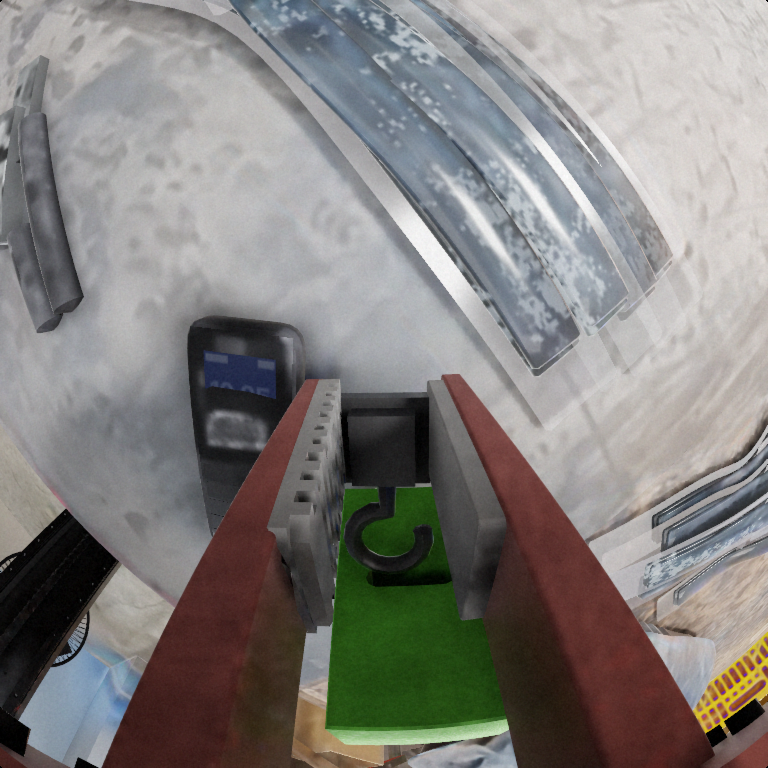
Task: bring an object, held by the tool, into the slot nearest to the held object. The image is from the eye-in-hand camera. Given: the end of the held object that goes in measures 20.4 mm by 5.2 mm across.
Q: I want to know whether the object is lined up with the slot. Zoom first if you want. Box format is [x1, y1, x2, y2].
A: [250, 380, 550, 680]
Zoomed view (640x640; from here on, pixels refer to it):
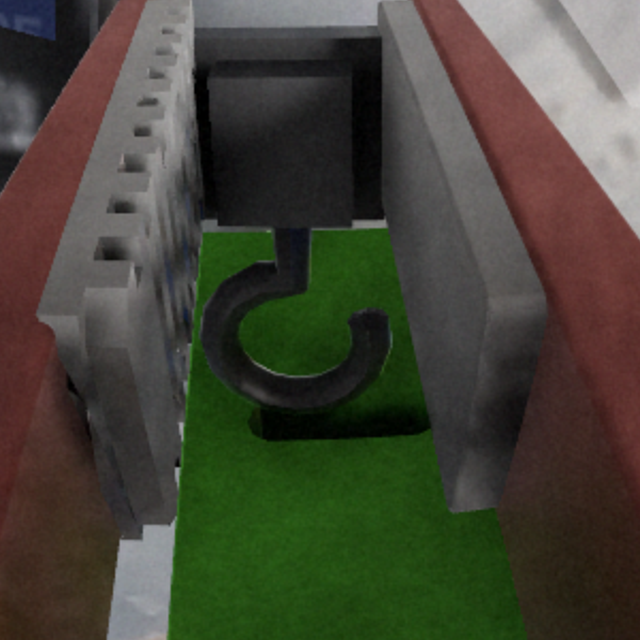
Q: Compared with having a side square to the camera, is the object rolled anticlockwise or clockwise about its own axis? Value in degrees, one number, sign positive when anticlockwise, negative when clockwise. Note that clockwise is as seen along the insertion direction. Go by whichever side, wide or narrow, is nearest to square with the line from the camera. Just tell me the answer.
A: -5
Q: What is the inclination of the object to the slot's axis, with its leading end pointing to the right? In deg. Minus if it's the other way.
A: 1
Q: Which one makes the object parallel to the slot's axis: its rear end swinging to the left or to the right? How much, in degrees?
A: Right, 1°
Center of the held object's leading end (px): [297, 410]
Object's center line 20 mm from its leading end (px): [292, 261]
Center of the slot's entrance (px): [342, 416]
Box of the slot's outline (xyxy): [250, 390, 435, 440]
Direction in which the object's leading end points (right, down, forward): [0.03, 0.97, 0.23]
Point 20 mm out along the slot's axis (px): [348, 310]
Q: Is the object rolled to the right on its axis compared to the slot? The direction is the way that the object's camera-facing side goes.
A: No
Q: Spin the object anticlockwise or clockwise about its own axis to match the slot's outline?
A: Anticlockwise
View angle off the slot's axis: 31°
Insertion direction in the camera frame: [0.02, 0.87, 0.50]
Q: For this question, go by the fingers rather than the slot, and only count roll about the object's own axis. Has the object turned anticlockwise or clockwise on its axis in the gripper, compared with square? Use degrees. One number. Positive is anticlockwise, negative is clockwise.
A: -6
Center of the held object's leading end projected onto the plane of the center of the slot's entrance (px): [297, 417]
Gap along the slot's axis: 1.7 mm
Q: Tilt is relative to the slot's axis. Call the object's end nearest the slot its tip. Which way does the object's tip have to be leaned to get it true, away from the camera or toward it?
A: Away
